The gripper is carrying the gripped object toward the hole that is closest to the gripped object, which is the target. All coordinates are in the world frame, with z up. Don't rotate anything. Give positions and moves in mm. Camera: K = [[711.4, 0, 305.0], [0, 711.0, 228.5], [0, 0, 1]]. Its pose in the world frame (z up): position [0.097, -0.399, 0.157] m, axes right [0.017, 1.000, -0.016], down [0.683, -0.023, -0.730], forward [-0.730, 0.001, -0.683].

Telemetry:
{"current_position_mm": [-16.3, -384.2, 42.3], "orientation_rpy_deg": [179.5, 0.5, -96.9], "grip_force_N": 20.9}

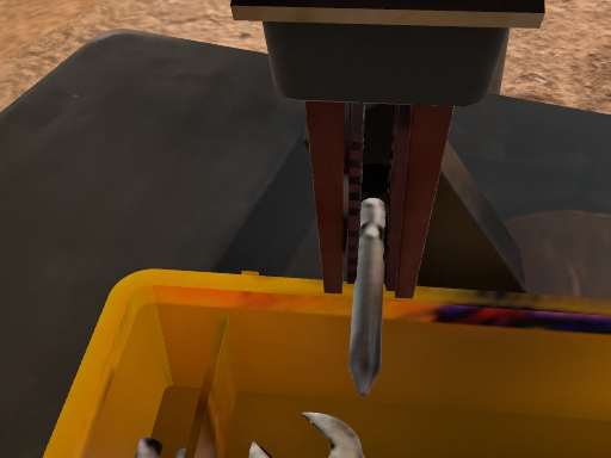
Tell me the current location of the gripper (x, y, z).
[-16.3, -384.2, 42.3]
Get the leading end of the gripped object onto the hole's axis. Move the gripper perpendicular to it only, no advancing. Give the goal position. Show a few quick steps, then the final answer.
Now at [-16.3, -384.2, 42.3]
Move by [0.0, 0.0, 4.2]
x: -16.3 + 0.0 = -16.3
y: -384.2 + 0.0 = -384.2
z: 42.3 + 4.2 = 46.5
Answer: [-16.3, -384.2, 46.5]
